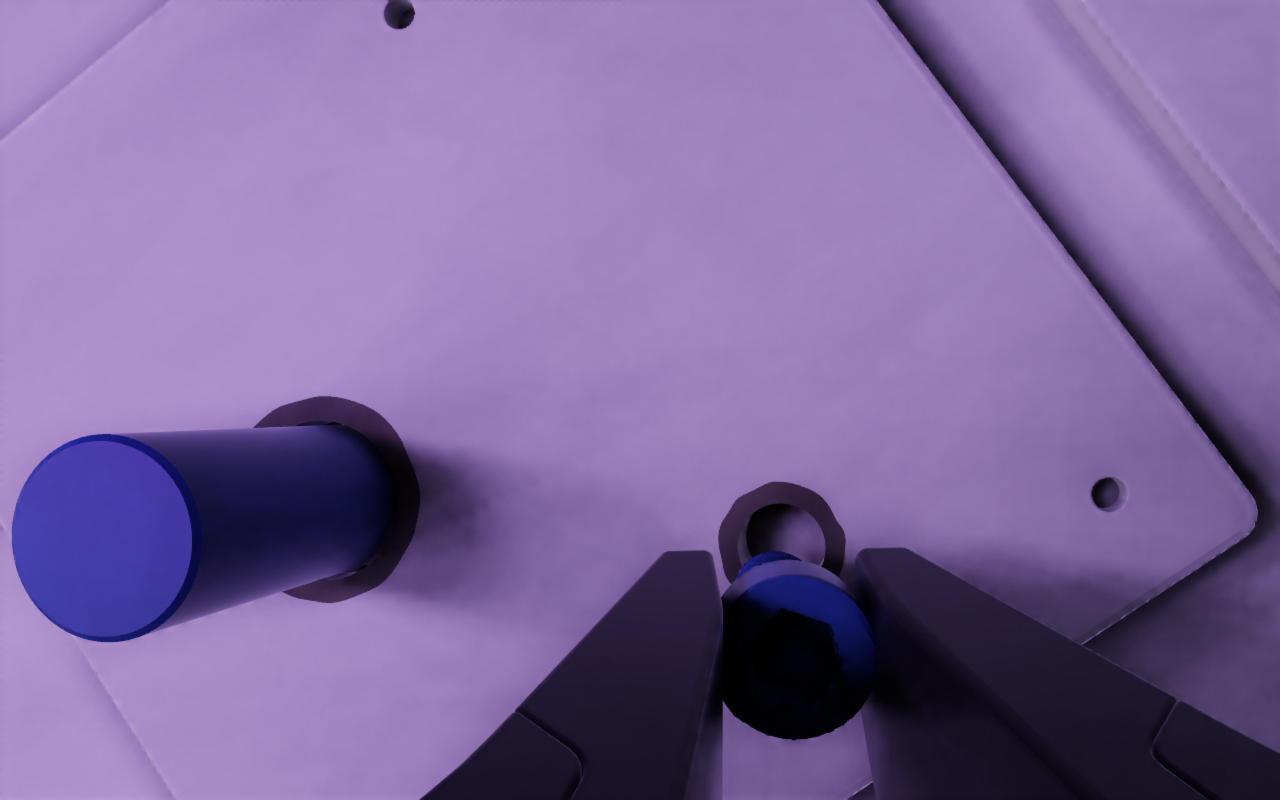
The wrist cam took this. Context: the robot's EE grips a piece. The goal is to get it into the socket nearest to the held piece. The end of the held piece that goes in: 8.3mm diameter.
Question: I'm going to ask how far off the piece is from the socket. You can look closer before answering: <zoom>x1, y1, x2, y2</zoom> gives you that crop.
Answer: <zoom>690, 470, 930, 710</zoom>
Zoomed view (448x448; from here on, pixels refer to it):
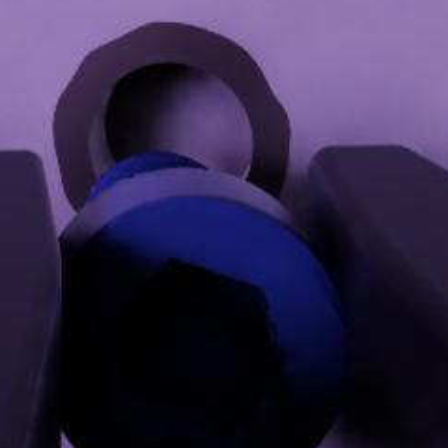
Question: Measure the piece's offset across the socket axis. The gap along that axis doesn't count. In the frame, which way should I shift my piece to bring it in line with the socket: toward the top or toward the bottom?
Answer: top
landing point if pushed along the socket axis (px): (163, 216)
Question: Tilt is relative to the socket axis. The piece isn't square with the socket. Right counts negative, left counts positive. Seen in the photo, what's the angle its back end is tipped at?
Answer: -7.1°
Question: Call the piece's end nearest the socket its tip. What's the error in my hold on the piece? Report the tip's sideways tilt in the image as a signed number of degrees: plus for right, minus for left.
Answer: -7.1°
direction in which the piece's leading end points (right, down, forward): [0.05, -0.01, 1.00]
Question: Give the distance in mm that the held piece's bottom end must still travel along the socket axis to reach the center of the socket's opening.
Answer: Unclear when looking along the axis: probably 0 to 14 mm. A look from the side would settle it.
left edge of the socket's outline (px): (87, 142)
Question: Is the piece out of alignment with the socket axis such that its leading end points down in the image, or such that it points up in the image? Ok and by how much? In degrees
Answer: up, 0.8°
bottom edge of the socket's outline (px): (170, 226)
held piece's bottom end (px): (157, 227)
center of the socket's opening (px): (170, 144)
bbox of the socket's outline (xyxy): [89, 62, 253, 225]
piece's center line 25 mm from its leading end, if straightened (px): (115, 311)
